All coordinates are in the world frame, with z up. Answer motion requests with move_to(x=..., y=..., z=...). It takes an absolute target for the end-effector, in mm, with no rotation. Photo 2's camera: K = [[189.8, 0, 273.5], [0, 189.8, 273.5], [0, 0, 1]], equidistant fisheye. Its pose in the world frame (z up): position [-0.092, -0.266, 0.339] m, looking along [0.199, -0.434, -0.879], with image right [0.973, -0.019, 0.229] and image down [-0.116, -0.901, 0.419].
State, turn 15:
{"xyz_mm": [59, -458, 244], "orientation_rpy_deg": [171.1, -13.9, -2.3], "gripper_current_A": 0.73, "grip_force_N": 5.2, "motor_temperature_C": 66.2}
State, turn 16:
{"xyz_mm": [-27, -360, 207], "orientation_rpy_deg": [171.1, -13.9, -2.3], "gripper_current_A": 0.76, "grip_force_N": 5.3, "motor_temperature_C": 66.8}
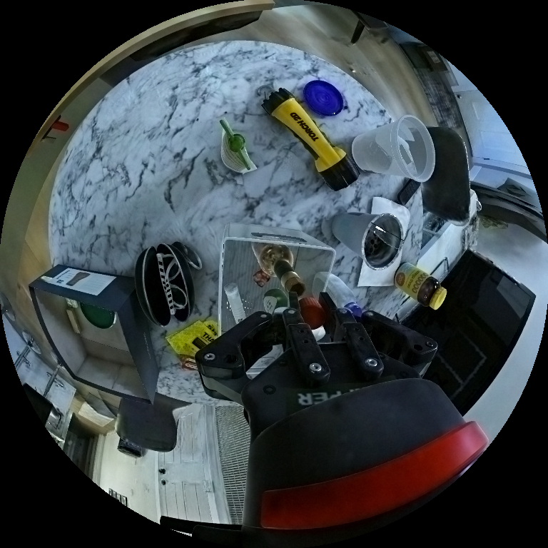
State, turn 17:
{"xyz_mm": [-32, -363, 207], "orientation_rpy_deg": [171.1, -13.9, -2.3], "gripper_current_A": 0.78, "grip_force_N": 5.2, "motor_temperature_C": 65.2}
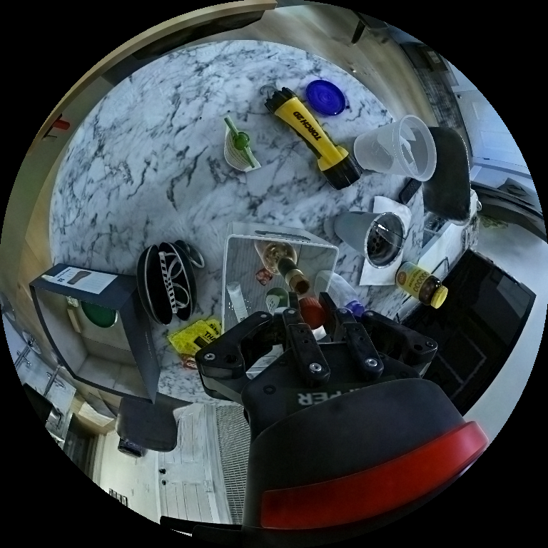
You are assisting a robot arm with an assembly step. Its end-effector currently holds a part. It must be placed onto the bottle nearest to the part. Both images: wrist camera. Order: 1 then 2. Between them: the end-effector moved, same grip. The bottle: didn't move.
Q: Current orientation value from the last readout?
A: [171.1, -13.9, -2.3]
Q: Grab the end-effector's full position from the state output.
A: [-32, -363, 207]
